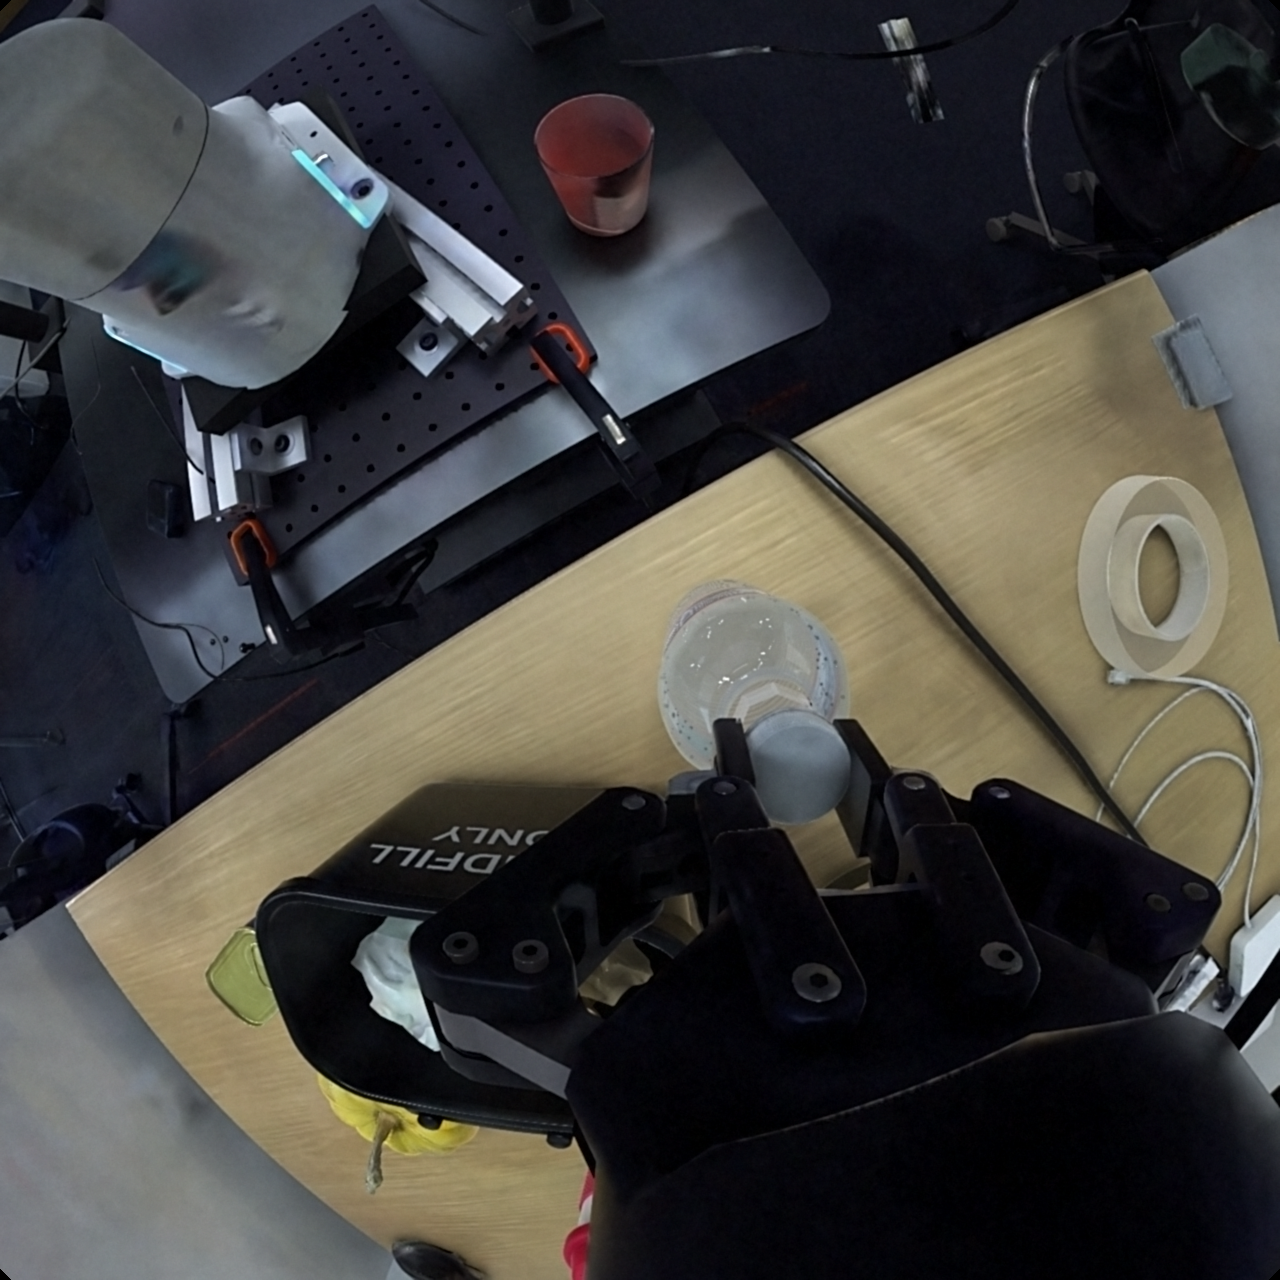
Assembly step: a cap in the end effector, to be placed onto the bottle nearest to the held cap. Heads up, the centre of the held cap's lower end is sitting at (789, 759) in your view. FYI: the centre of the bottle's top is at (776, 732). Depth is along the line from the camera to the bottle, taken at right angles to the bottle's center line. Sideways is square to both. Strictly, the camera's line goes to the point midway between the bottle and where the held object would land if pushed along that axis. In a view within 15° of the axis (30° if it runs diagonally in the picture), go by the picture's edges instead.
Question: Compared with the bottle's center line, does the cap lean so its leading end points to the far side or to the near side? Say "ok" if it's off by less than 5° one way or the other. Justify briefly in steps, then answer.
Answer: Leading end at (789, 759)
10 mm back along its center line: (797, 772)
If it were straight, that would be at (796, 772)
The difference has a component of 0.2 px to the near side
At about 3.7 px/mm, that's 0.2 / 3.7 = 0.1 mm
Its tail end leans asin(0.1 / 10) = 1° that way, so its leading end points to the far side
Answer: ok
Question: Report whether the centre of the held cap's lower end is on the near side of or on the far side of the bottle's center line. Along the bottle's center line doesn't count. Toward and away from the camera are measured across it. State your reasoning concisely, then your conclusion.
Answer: Leading end at (789, 759), bottle at (776, 732)
Gap along the axis ≈ 2.0 mm
Pushed straight on, it lands at (788, 757)
Its miss has a component of 26.9 px to the far side
Scale that way ≈ 3.55 px/mm
Offset = 26.9 / 3.55 = 7.6 mm
Answer: far side
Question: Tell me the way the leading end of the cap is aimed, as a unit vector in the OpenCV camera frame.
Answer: [0.05, -0.13, 0.99]
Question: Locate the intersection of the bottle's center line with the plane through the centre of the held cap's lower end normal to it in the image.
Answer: (778, 735)
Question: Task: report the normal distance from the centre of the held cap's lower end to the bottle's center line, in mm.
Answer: 7.6
